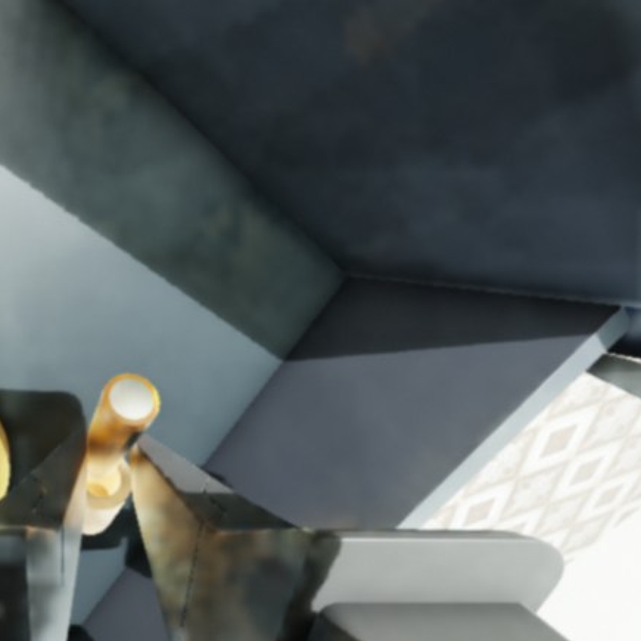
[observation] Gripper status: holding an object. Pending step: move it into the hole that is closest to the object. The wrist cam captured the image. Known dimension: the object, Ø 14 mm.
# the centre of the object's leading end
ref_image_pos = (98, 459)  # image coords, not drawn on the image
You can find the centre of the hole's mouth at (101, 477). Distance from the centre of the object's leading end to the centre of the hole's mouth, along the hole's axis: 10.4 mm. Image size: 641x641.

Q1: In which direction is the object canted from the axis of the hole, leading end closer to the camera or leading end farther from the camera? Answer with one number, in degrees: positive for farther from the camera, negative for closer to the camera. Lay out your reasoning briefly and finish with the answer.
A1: Leading end at (98, 459)
50 mm back along its center line: (131, 399)
If it were straight, that would be at (121, 384)
The difference has a component of 10.2 px closer to the camera
At about 3.42 px/mm, that's 10.2 / 3.42 = 3.0 mm
Its rear end leans asin(3.0 / 50) = 3° that way, so its leading end points farther from the camera
Answer: 3

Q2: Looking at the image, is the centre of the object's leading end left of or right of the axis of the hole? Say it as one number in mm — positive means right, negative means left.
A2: -3.6

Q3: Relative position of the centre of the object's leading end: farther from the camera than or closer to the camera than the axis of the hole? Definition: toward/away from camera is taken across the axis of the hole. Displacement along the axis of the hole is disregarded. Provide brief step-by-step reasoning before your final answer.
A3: Leading end at (98, 459), hole at (101, 477)
Gap along the axis ≈ 10.4 mm
Pushed straight in, it lands at (94, 469)
Its miss has a component of 5.5 px farther from the camera
Scale that way ≈ 2.44 px/mm
Offset = 5.5 / 2.44 = 2.3 mm
Answer: farther

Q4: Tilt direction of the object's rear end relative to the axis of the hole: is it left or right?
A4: right

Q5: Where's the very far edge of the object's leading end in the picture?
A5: (104, 443)

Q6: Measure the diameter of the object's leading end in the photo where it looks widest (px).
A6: 38

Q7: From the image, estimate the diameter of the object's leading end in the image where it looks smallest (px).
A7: 35
